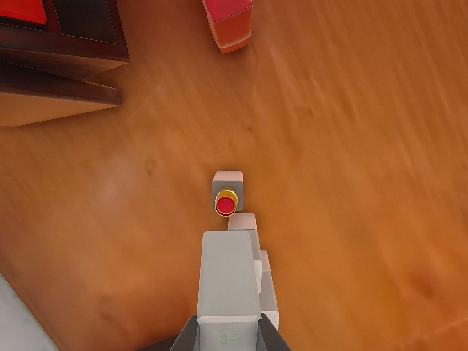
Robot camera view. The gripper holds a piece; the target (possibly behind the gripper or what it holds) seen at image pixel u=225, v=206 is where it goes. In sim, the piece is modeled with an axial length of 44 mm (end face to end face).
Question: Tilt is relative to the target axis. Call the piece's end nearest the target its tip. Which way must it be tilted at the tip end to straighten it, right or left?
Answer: right

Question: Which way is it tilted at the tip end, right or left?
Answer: left

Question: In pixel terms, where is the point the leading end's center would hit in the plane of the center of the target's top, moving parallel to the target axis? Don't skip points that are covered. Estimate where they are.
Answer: [229, 218]

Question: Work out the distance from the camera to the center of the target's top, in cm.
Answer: 17.4 cm

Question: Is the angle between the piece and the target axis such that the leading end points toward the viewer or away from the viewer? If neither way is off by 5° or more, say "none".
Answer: toward

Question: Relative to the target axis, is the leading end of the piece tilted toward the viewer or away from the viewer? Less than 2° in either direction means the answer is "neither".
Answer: toward

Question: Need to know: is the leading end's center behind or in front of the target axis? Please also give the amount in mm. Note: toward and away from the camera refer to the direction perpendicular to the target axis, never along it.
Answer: behind, 7 mm

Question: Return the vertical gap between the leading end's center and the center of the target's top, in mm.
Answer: 40 mm

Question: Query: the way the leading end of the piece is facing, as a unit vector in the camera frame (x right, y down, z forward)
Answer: [-0.04, -0.48, 0.88]

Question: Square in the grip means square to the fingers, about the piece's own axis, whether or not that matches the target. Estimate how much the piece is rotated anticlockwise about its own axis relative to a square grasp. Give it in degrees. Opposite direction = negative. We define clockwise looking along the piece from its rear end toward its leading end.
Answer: -2

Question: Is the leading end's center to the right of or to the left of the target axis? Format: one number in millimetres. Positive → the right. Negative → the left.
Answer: 3

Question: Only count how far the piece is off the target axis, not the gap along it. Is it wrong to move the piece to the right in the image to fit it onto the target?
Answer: Yes

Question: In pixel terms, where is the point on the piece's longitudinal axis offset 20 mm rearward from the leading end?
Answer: [227, 282]

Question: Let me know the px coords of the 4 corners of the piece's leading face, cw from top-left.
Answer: [203, 230], [250, 230], [247, 264], [203, 265]

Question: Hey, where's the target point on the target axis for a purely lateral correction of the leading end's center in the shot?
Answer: [221, 233]

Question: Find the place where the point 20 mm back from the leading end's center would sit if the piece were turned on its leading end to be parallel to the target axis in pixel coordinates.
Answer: [223, 271]

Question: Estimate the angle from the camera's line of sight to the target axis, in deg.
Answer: 18°

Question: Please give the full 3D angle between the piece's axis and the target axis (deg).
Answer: 17°
